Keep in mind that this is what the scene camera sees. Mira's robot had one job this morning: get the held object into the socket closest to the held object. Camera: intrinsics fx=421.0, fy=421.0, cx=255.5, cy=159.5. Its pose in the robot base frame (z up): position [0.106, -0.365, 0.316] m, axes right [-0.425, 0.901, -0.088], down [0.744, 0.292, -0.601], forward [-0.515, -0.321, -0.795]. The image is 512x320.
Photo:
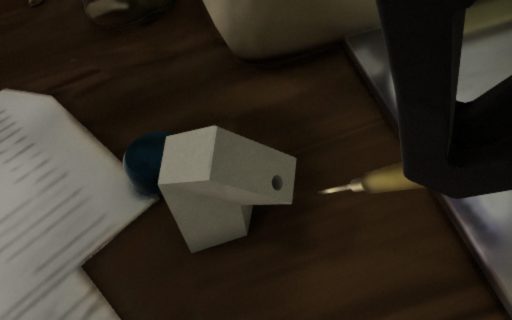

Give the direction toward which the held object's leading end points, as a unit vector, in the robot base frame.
[-0.01, -0.71, -0.70]

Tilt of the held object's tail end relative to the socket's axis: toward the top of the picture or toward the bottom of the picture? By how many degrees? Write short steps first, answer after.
Leading end at [317, 193]
30 mm back along its center line: [390, 178]
If it were straight, that would be at [401, 190]
The difference has a component of 12.1 px toward the top of the picture
At about 3.51 px/mm, that's 12.1 / 3.51 = 3.4 mm
Its tail end leans asin(3.4 / 30) = 7° that way, so its leading end points toward the bottom of the picture
Final answer: up, 7 degrees

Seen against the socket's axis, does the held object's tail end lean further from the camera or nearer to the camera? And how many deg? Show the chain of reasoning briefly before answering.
If it were straight, the held object would be seen about 53° from end-on
It's seen about 44° from end-on
Its tail end leans 53 - 44 = 9° nearer to the camera, so its leading end points further from the camera
Final answer: nearer, 9 degrees

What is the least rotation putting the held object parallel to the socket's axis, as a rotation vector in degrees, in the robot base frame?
[-11, 0, 1]

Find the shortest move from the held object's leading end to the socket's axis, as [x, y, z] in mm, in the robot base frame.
[0.2, -3.8, 5.7]

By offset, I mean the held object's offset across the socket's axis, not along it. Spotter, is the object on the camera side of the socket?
No

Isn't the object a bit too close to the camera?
No

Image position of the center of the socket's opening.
[277, 182]

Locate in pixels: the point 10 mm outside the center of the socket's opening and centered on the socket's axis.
[299, 181]

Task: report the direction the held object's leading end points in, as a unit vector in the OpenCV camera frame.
[-0.57, 0.20, 0.79]

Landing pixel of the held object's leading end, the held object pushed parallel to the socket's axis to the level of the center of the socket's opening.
[287, 194]
